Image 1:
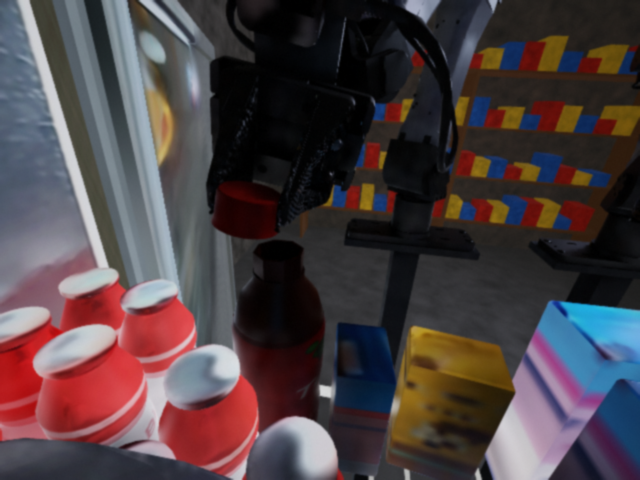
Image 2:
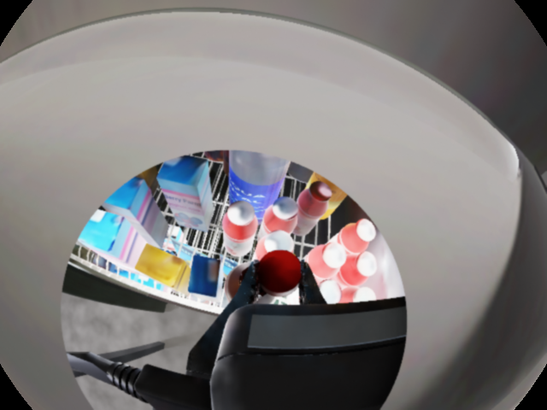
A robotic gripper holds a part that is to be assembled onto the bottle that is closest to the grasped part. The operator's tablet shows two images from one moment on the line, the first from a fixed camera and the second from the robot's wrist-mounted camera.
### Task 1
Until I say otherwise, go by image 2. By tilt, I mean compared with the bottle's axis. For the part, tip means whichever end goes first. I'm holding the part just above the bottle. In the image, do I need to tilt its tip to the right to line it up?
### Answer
No

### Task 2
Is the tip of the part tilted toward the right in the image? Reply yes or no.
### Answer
yes

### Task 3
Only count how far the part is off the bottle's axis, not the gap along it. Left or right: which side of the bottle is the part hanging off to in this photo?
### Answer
right
